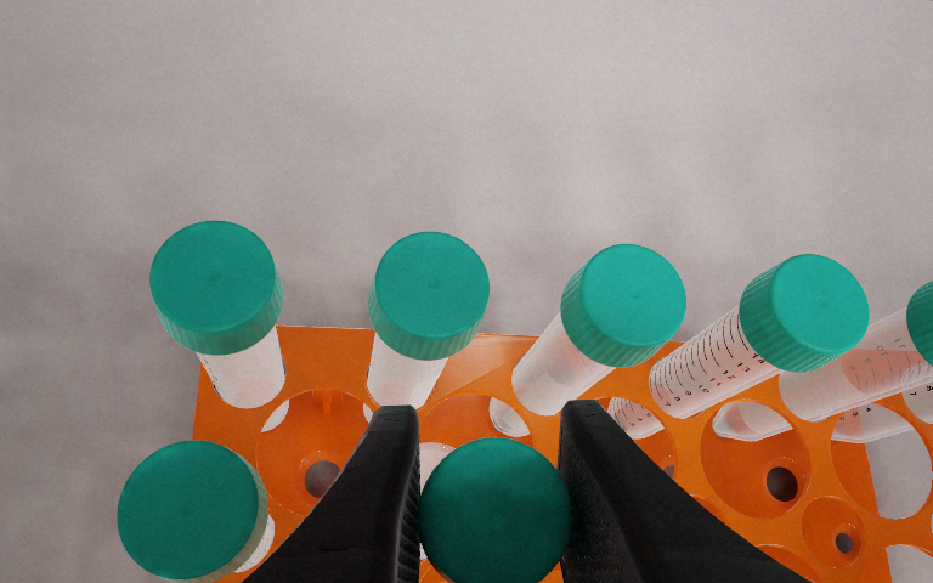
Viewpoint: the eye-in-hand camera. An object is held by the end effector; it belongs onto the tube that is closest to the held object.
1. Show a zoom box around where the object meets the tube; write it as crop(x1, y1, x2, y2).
crop(330, 263, 650, 583)
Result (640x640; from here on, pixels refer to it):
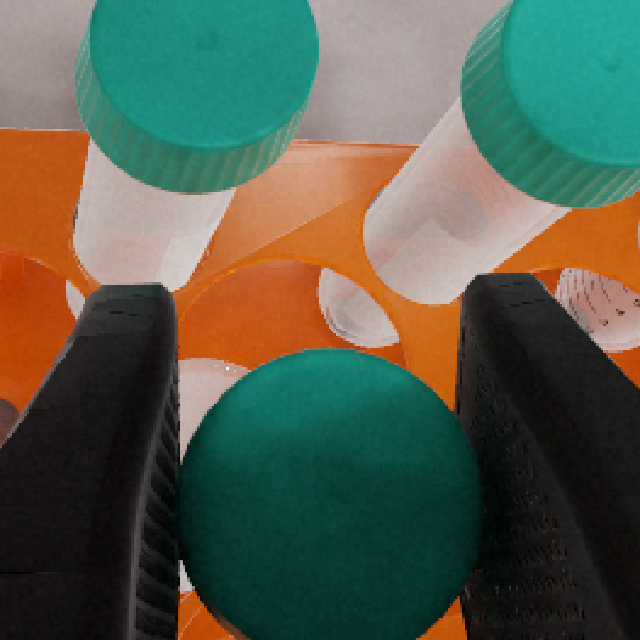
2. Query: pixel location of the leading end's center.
(323, 508)
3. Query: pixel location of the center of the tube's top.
(202, 464)
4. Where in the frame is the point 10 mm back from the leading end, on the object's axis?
(331, 501)
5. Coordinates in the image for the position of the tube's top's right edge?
(308, 466)
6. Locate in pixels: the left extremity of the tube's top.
(94, 462)
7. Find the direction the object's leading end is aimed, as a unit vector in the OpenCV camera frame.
[-0.02, 0.32, 0.95]
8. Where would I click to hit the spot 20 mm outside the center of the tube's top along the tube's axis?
(239, 429)
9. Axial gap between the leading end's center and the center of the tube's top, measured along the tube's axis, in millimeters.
Hard to tell from nearly end-on: roughly 5 to 18 mm. A look from the side would settle it.
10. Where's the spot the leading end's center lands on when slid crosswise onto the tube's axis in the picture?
(219, 448)
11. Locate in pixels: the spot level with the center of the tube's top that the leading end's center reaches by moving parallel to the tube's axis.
(298, 520)
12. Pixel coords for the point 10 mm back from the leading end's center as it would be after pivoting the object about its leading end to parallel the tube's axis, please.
(353, 494)
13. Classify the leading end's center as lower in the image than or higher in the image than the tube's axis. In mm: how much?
Lower, 4 mm
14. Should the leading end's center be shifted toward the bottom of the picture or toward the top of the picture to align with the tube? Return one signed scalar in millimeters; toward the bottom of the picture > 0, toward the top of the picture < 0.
-4
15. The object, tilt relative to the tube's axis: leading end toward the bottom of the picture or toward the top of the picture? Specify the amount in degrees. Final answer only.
Up, 3°
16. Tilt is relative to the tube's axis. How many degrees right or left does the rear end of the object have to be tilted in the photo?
8° right.
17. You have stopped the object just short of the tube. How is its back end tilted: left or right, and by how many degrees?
Left, 8°
